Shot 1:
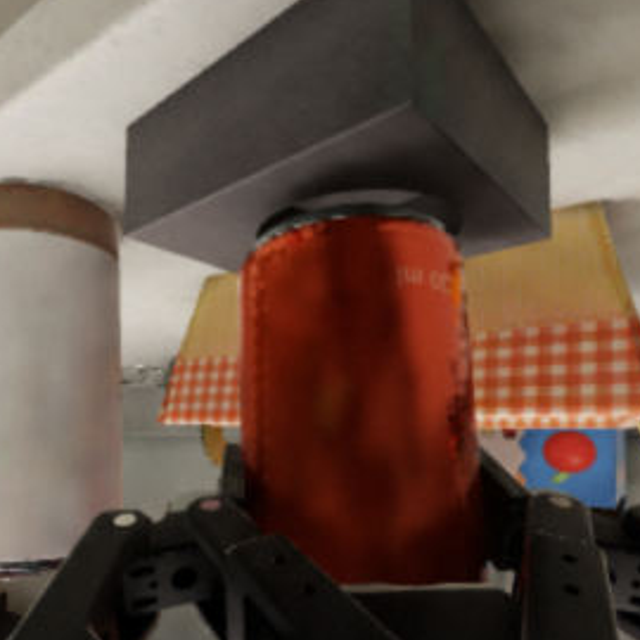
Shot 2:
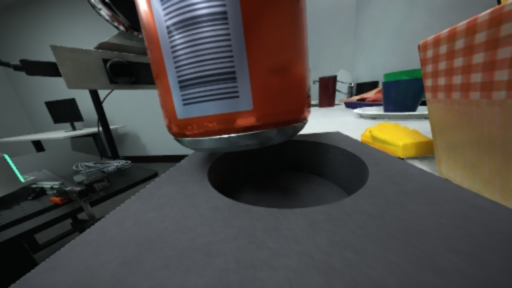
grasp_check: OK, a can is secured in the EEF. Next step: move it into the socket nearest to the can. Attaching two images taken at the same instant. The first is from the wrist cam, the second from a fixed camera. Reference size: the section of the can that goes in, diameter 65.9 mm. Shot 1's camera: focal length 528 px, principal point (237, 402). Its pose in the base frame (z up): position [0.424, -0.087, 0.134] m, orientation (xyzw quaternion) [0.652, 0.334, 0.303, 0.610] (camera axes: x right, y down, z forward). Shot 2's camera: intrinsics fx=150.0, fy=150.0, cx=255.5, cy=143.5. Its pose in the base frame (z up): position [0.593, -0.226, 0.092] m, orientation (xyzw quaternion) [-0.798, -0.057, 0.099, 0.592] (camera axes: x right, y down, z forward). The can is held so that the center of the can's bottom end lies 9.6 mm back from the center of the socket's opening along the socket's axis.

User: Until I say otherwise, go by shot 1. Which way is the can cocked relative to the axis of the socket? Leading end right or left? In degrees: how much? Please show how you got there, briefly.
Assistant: Leading end at (344, 245)
50 mm back along its center line: (352, 405)
If it were straight, that would be at (344, 407)
The difference has a component of 7.6 px right
At about 3.43 px/mm, that's 7.6 / 3.43 = 2.2 mm
Its tail end leans asin(2.2 / 50) = 3° that way, so its leading end points left
Answer: Left, 3°

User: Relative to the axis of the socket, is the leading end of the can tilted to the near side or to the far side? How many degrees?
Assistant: Far side, 4°

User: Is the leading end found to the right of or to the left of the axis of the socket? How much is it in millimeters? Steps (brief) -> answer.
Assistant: Leading end at (344, 245), socket at (355, 236)
Gap along the axis ≈ 9.6 mm
Pushed straight in, it lands at (344, 215)
Its miss has a component of 11.3 px left
Scale that way ≈ 3.15 px/mm
Offset = 11.3 / 3.15 = 3.6 mm
Answer: Left, 3.6 mm

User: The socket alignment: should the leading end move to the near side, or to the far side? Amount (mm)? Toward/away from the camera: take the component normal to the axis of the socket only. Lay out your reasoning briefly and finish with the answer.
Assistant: Shot 1: leading end at (344, 245), socket at (355, 236)
Shot 2: leading end at (244, 138), socket at (281, 158)
Let g be the gap along the axis, d the offset away from shot 1's camera, and s the offset to the right in shot 1
s ≈ -3.6 mm
In shot 1 it looks 2.3 mm out along the axis: 0.93 g + 0.36 d = 2.3
In shot 2 it looks -17.8 mm across the axis (right is positive): 0.88 d + 0.47 s = -17.8
Solving: g = 9.6 mm, d = -18.3 mm
Answer: Far side, 18.3 mm
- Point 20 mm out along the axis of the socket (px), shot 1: (355, 294)
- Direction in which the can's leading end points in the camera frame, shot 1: [-0.02, -0.99, 0.15]
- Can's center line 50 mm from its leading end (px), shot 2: (229, 27)
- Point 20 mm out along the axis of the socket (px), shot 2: (278, 116)
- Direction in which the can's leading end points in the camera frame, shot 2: [0.12, 0.97, 0.21]
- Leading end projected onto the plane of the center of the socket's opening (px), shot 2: (246, 155)

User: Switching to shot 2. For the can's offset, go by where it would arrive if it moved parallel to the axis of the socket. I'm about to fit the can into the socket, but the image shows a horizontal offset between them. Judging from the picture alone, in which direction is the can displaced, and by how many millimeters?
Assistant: Left, 17.0 mm.

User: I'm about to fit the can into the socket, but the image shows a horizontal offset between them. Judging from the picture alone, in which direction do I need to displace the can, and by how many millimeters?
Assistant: Right, 17.0 mm.
